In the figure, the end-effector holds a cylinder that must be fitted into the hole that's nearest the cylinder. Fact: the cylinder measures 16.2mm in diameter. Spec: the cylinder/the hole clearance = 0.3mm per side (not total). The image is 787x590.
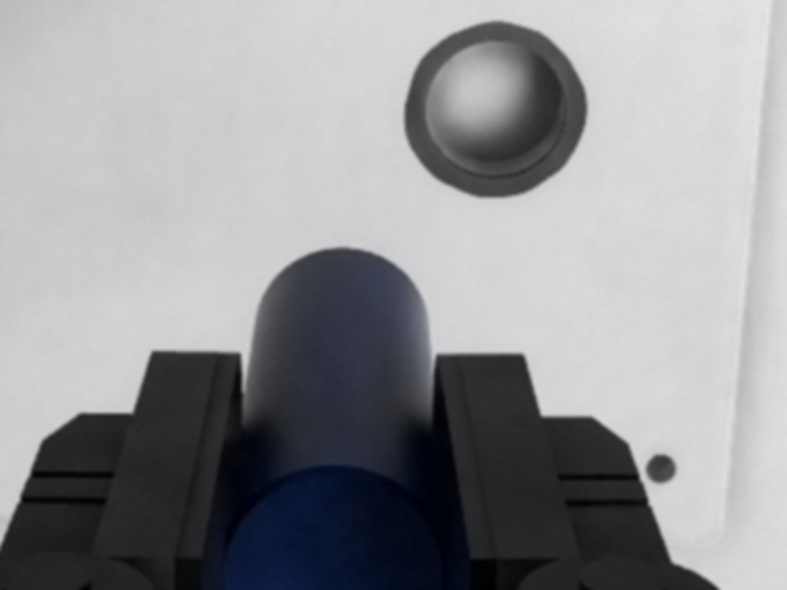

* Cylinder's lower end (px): [342, 329]
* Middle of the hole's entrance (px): [496, 110]
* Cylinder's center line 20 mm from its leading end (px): [339, 414]
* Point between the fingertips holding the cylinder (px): [335, 510]
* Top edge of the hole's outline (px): [496, 40]
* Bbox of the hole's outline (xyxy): [425, 41, 566, 178]
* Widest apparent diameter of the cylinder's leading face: 175 px
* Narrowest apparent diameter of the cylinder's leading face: 165 px
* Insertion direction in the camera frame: [-0.03, -0.18, 0.98]
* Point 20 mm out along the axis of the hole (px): [506, 153]
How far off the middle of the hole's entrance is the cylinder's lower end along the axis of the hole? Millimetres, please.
Can't tell exactly when looking along the axis: about 52 to 78 mm. A side view would help.
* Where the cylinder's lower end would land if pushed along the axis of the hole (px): [350, 161]
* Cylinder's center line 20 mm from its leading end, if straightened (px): [338, 412]
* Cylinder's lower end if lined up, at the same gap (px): [533, 263]
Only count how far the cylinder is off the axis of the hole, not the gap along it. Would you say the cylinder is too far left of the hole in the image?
Yes
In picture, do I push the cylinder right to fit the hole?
Yes
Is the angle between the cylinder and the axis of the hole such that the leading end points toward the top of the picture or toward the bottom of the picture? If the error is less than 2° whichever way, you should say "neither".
neither
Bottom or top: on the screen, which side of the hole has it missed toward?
bottom
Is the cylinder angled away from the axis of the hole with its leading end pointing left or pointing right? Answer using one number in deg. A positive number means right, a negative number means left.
-0.2
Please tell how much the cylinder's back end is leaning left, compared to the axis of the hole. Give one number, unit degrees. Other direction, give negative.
-0.2
